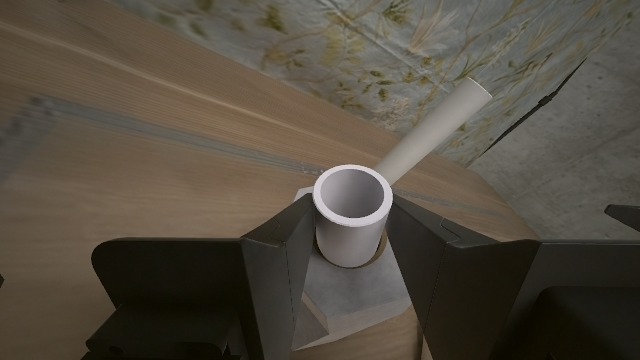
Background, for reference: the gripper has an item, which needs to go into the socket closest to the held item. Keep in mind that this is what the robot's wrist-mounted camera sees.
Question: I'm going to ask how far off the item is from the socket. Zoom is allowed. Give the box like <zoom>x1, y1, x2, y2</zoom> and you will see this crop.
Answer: <zoom>280, 180, 420, 320</zoom>
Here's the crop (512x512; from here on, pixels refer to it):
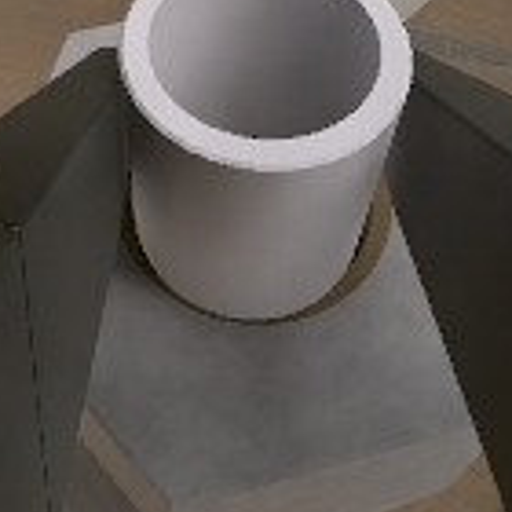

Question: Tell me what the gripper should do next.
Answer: Move the item 0.57 cm further from the camera. Then push it straight in.

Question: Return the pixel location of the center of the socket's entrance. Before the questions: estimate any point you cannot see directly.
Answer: (250, 186)

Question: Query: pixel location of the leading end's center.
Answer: (245, 210)

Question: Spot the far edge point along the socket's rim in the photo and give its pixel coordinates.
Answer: (256, 88)

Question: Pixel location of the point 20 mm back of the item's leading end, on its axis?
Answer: (252, 138)

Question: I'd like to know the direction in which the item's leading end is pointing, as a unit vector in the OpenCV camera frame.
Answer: [0.04, 0.67, 0.74]

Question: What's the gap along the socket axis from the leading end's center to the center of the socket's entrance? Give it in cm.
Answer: 0.26 cm

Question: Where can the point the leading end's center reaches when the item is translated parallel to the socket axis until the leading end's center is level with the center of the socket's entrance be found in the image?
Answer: (244, 218)
